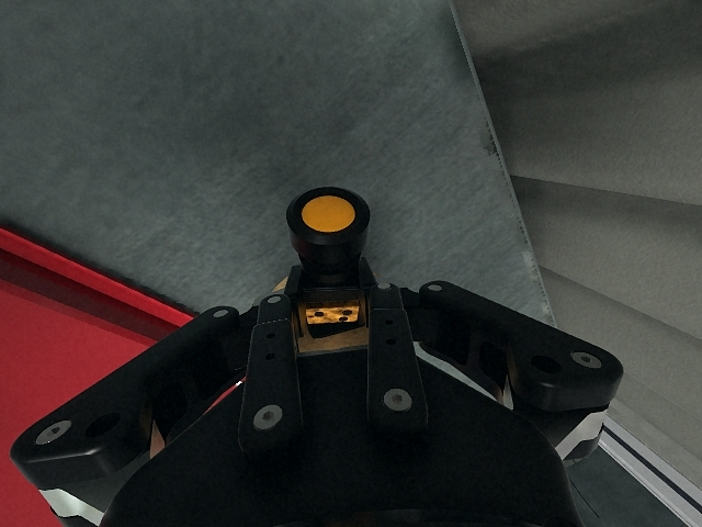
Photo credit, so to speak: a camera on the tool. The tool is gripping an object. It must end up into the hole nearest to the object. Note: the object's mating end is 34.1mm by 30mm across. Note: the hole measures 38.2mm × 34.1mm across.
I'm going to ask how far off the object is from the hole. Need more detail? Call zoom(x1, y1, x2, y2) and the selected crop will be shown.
zoom(230, 140, 480, 390)
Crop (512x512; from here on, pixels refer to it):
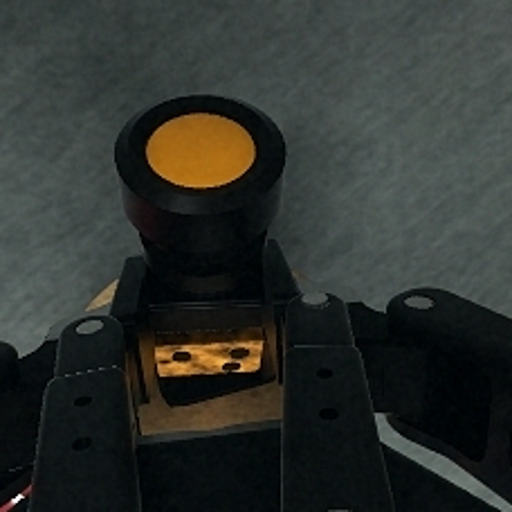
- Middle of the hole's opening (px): (209, 341)
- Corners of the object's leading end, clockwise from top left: (159, 277), (249, 273), (259, 371), (158, 378)
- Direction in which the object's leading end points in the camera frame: [-0.04, 0.59, 0.81]
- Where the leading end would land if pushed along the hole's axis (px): (209, 354)
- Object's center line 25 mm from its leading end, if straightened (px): (202, 258)

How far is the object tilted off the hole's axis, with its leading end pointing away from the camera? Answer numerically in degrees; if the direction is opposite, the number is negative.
13

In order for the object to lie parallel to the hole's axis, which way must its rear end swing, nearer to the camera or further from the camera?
Further

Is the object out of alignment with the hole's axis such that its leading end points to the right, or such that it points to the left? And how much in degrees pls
1° left

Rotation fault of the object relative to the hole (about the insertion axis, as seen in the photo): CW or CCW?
CW

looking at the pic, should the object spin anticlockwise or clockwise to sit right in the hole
anticlockwise

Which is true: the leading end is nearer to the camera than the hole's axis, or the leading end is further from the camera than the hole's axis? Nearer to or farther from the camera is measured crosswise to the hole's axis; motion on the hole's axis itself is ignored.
Nearer

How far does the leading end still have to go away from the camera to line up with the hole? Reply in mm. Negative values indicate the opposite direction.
5
